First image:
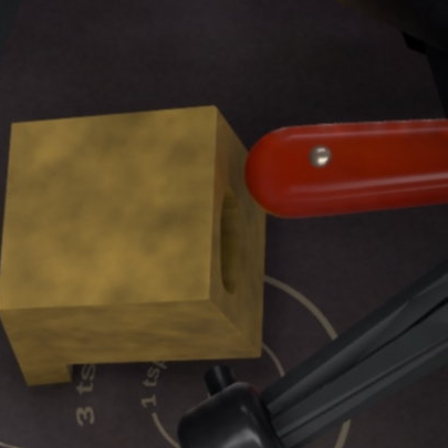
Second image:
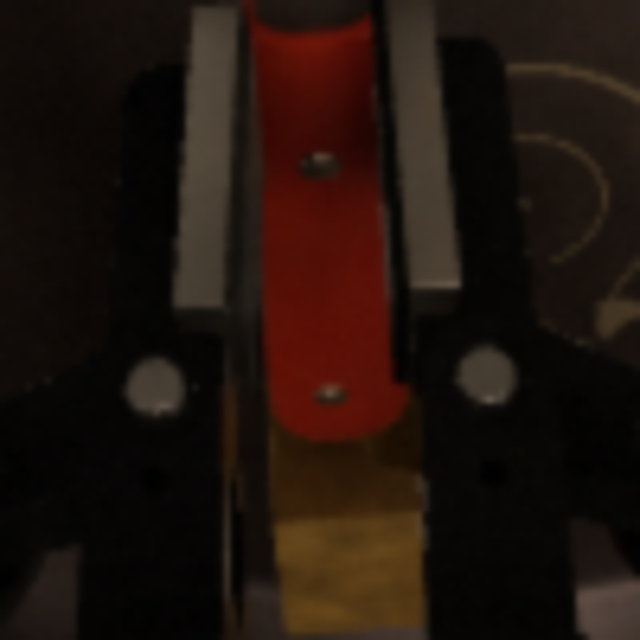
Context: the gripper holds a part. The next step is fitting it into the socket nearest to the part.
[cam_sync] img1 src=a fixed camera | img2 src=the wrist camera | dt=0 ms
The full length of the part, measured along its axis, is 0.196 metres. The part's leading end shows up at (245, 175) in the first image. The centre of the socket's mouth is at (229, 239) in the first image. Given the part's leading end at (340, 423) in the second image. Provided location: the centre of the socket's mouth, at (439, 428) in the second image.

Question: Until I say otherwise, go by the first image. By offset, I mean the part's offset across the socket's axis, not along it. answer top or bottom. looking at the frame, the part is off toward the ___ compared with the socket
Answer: top
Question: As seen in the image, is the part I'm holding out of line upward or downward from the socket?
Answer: upward
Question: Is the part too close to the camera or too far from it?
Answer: Too far
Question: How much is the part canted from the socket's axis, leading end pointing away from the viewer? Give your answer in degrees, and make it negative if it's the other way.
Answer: -2
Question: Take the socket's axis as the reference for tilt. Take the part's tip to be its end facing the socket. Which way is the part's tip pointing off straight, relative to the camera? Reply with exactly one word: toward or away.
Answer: toward
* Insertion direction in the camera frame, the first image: [-0.93, 0.06, 0.37]
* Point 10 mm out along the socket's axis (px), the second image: (441, 396)
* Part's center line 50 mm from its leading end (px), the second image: (325, 222)
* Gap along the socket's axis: 3 mm
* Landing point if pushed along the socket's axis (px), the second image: (341, 432)
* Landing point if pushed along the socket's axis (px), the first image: (232, 176)
